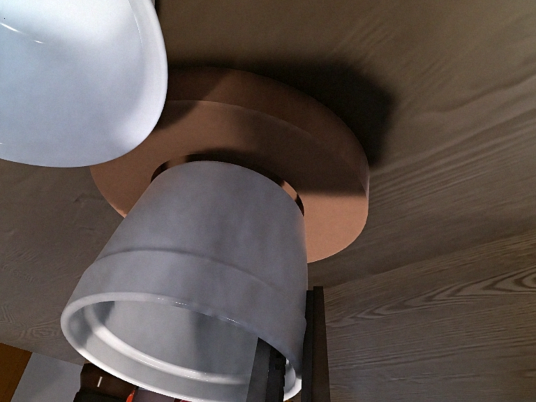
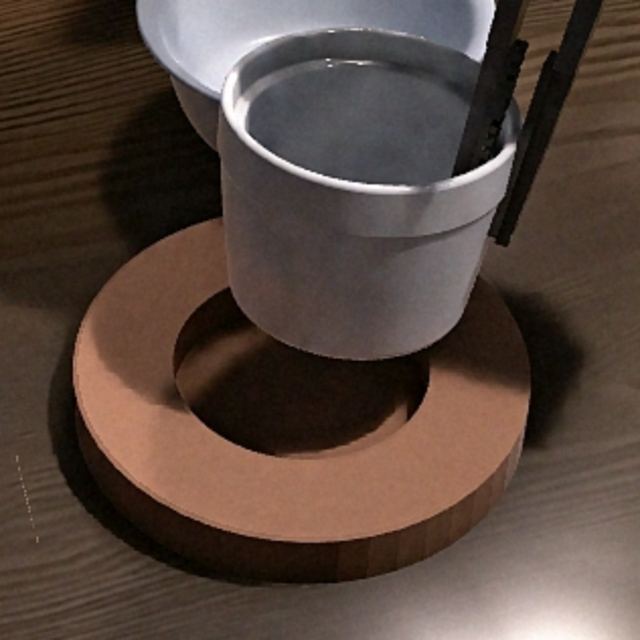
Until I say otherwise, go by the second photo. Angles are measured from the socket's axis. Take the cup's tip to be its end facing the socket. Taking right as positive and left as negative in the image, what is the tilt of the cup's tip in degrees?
-3°
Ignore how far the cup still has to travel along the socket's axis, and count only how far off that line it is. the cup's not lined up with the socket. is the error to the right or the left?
to the right
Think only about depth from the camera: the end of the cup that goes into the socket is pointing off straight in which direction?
Toward the camera
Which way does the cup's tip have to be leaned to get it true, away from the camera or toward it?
Away
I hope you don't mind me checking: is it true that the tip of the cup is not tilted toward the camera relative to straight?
No
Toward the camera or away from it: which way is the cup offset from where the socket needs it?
Away
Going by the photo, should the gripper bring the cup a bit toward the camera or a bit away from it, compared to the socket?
A bit toward the camera, 14.1 mm.
